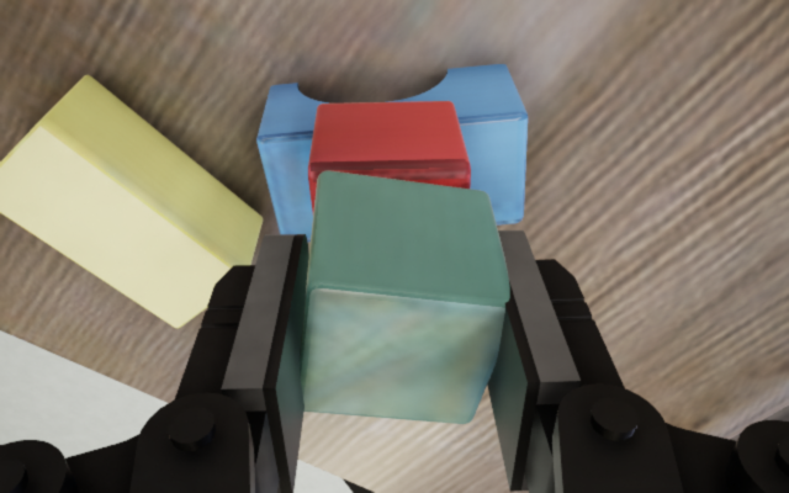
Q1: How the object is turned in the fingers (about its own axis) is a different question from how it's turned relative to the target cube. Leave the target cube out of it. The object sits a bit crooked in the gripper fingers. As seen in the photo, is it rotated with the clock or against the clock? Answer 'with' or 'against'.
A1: with
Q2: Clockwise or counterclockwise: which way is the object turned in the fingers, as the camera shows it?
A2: clockwise
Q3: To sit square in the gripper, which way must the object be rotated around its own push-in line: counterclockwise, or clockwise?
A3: It must be rotated counterclockwise, by 10 degrees.
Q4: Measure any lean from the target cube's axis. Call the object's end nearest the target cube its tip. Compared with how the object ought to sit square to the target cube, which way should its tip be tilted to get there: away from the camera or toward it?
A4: Away from the camera
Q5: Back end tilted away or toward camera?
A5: away
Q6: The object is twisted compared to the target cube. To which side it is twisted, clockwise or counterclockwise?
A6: Clockwise
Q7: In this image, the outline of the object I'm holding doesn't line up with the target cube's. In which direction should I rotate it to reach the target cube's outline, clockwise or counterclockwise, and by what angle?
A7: Counterclockwise, 11°.
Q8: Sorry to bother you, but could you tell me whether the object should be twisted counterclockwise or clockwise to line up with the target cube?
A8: Counterclockwise
